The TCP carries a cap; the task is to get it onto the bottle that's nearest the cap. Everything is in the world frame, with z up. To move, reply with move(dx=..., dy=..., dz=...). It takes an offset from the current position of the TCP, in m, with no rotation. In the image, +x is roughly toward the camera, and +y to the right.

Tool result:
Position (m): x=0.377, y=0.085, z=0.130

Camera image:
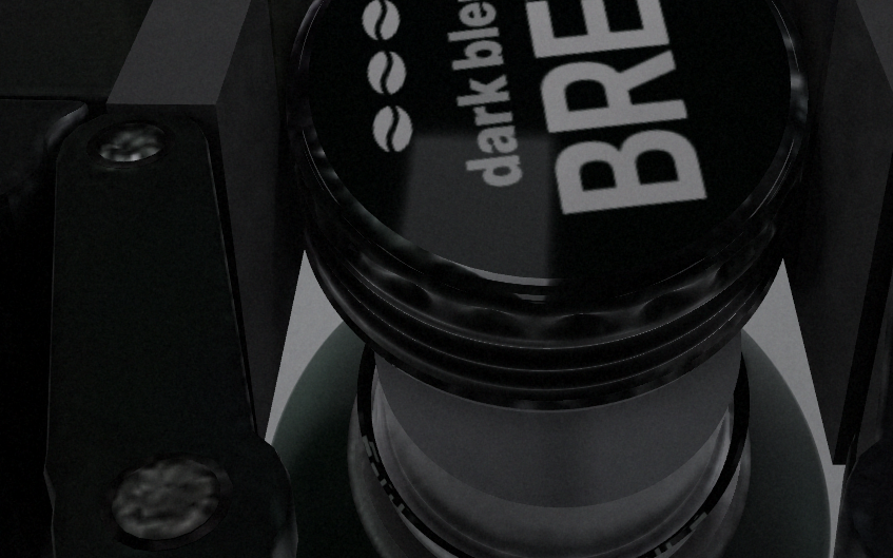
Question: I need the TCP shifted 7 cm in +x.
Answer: move(dx=0.070, dy=0.000, dz=0.000)
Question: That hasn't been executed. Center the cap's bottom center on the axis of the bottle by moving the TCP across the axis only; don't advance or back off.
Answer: move(dx=0.002, dy=0.002, dz=0.000)
